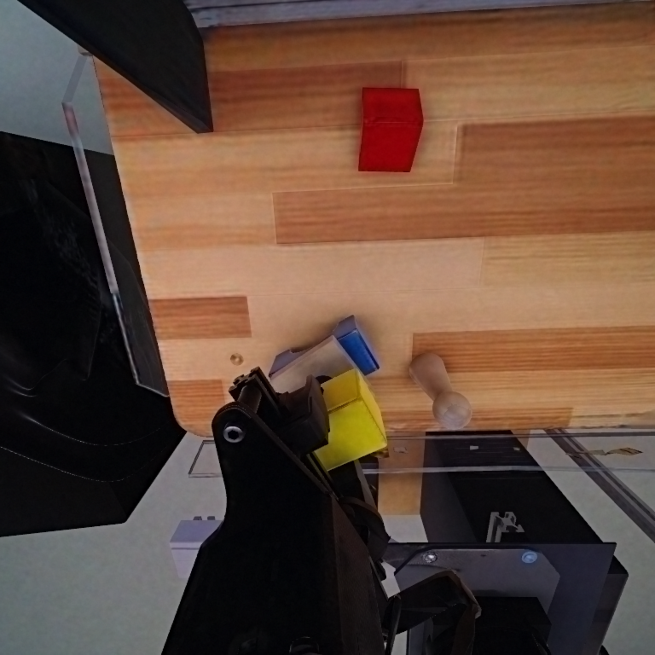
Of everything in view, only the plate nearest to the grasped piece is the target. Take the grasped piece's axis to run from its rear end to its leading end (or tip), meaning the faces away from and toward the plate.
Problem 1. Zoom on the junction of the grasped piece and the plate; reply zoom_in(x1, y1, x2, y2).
zoom_in(210, 310, 420, 520)
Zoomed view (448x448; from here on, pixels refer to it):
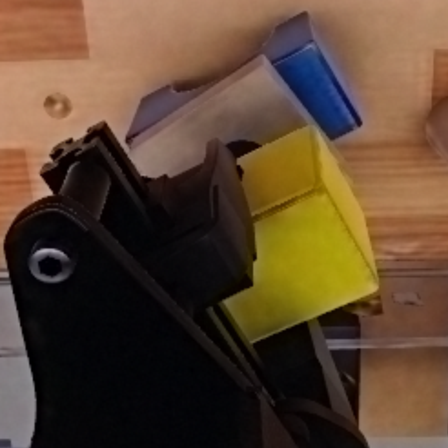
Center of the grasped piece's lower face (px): (228, 218)
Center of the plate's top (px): (241, 170)
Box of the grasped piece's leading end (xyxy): [93, 120, 365, 307]
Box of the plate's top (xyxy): [124, 62, 357, 265]
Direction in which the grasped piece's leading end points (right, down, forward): [0.02, -0.30, 0.95]
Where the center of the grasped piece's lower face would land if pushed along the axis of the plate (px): (231, 180)
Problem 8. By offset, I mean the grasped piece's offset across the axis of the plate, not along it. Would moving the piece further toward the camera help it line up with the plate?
Yes
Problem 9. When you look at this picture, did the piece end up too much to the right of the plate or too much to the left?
left
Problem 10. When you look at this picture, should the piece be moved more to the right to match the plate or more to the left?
right
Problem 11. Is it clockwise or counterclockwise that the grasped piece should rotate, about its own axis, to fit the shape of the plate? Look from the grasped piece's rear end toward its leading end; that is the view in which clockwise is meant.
Counterclockwise
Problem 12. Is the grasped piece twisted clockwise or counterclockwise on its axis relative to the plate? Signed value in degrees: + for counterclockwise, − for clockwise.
-8
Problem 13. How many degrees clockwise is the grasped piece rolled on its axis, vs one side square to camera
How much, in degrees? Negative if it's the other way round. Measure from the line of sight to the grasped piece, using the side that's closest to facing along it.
-33
